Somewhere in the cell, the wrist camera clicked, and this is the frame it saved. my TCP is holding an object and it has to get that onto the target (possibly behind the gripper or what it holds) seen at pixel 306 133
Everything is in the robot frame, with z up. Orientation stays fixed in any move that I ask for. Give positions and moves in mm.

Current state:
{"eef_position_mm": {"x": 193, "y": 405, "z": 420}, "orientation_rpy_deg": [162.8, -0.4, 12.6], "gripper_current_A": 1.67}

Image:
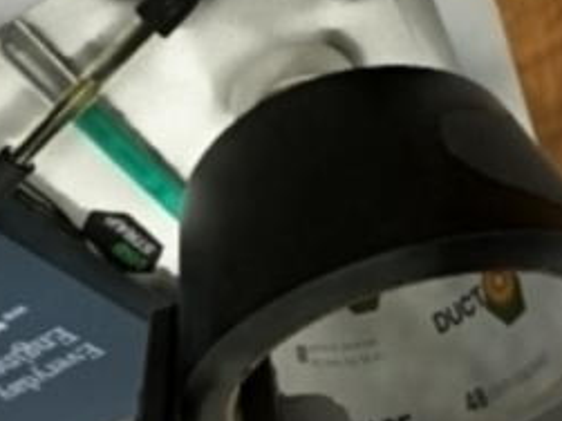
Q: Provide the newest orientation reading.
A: [162.8, -0.4, 12.6]
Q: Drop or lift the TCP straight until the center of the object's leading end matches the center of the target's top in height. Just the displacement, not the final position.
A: {"x": 0, "y": 0, "z": -39}
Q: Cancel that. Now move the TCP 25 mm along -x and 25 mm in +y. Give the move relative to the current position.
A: {"x": -25, "y": 25, "z": 0}
